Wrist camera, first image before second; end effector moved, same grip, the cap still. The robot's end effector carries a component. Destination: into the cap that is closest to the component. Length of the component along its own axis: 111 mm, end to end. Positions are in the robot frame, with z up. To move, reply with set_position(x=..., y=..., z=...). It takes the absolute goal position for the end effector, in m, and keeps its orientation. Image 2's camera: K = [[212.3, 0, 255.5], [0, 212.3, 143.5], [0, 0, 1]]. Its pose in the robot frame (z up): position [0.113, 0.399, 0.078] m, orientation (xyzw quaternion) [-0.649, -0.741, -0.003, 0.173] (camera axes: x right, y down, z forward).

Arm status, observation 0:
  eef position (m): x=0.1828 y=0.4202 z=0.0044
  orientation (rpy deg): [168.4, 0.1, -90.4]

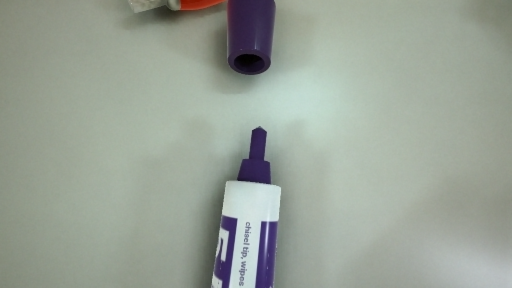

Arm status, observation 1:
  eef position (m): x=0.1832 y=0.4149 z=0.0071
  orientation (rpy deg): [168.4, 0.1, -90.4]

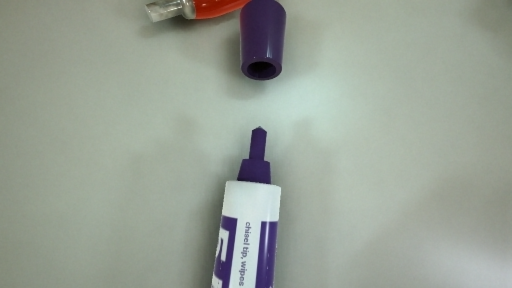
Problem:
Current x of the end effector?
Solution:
0.1832

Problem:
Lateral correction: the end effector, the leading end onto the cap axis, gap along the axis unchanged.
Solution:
set_position(x=0.1831, y=0.4161, z=0.0024)

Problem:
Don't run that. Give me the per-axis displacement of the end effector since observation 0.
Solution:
x=0.0004 y=-0.0053 z=0.0027

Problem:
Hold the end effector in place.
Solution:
set_position(x=0.1832, y=0.4149, z=0.0071)
